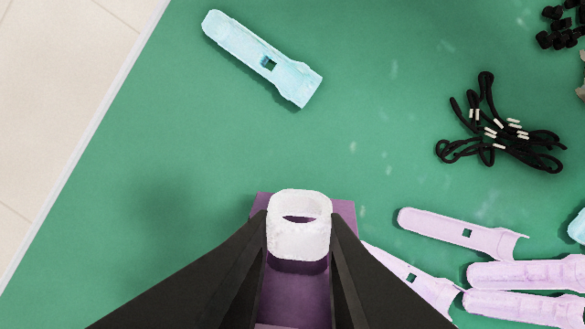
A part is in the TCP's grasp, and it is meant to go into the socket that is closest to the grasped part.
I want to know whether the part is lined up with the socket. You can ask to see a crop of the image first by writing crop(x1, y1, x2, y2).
crop(240, 190, 370, 320)
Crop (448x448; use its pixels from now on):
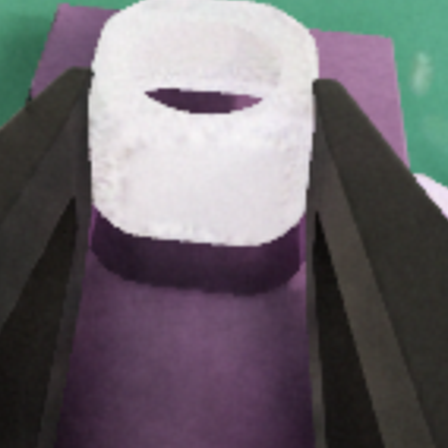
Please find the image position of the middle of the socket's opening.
(199, 198)
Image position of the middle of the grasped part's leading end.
(201, 156)
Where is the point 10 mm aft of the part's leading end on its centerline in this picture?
(203, 95)
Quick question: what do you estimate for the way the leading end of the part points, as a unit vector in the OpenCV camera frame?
[-0.02, 0.85, 0.52]
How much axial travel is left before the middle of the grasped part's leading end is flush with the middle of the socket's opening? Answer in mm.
12.2 mm
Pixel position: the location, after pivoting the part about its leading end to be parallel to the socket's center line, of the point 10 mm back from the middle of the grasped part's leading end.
(206, 96)
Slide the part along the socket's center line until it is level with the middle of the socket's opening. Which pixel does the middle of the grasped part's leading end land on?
(195, 222)
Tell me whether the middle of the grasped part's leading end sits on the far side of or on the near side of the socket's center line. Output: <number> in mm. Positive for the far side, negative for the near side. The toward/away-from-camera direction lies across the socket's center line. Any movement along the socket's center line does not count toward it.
-4.1
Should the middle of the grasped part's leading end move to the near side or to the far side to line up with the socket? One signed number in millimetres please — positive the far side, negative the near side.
+4.1
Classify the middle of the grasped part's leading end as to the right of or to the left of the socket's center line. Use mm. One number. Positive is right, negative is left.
-0.3
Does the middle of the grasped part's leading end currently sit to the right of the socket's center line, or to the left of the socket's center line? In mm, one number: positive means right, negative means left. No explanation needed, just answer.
-0.3
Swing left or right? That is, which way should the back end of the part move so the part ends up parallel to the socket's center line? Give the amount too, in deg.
2 deg right
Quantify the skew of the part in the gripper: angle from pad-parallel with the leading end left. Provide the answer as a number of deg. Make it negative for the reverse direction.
+1
